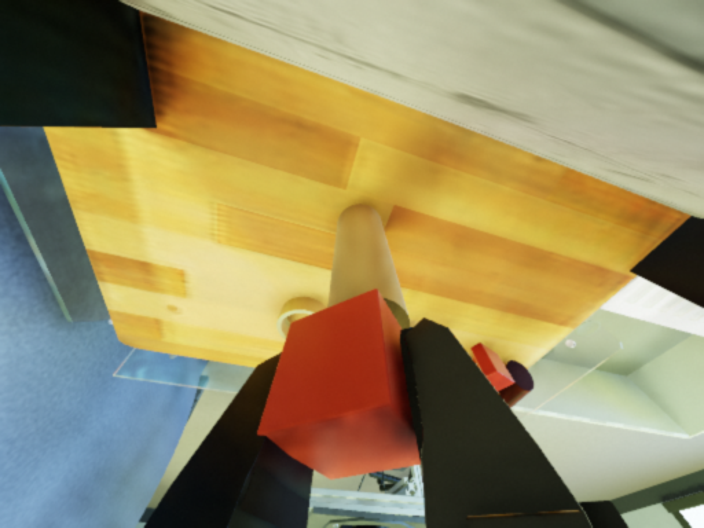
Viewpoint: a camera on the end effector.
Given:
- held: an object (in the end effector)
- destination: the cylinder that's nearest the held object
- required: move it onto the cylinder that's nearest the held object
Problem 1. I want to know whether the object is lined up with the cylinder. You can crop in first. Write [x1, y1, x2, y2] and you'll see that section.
[230, 200, 510, 480]
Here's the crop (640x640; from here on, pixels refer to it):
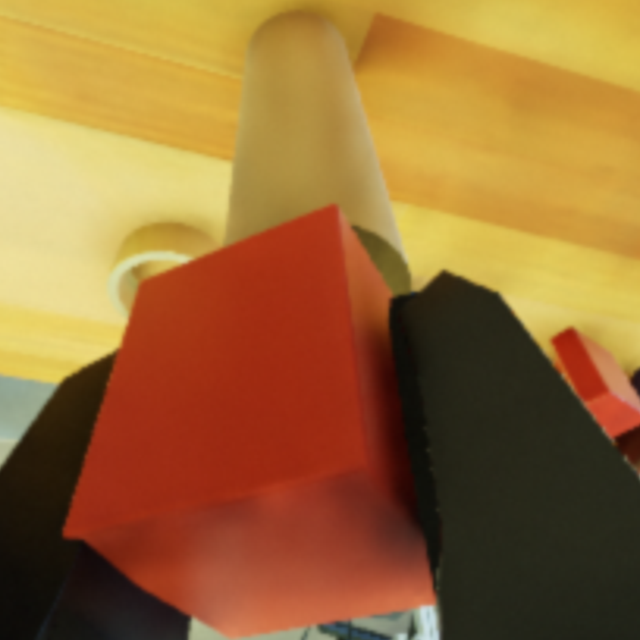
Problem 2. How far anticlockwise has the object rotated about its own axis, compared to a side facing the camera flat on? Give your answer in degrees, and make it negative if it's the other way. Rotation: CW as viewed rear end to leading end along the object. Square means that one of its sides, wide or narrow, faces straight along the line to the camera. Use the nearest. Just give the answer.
28
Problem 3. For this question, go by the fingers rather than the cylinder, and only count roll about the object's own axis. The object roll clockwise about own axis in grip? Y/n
No
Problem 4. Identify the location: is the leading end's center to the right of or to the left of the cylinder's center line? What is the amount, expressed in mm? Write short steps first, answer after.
Leading end at [285, 310], cylinder at [315, 294]
Gap along the axis ≈ 5.0 mm
Pushed straight on, it lands at [285, 283]
Its miss has a component of 29.4 px to the left
Scale that way ≈ 6.69 px/mm
Offset = 29.4 / 6.69 = 4.4 mm
So: Left, 4.4 mm
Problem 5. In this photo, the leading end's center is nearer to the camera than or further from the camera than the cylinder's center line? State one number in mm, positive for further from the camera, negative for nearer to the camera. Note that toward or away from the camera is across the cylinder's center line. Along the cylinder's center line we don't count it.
-2.8
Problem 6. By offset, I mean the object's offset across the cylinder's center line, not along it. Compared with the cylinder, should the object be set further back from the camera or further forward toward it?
Further back
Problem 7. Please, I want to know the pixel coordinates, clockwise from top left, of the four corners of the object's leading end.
[138, 278], [335, 198], [421, 339], [248, 393]
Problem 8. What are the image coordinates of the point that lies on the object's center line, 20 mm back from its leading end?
[285, 457]
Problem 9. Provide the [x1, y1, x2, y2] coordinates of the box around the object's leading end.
[138, 198, 421, 393]
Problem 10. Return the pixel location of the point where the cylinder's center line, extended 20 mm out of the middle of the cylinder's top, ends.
[325, 424]
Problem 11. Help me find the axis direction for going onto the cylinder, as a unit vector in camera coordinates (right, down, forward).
[-0.01, -0.54, 0.84]
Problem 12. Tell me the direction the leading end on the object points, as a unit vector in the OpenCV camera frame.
[0.01, -0.55, 0.84]
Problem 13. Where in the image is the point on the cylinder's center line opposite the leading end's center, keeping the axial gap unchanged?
[317, 321]
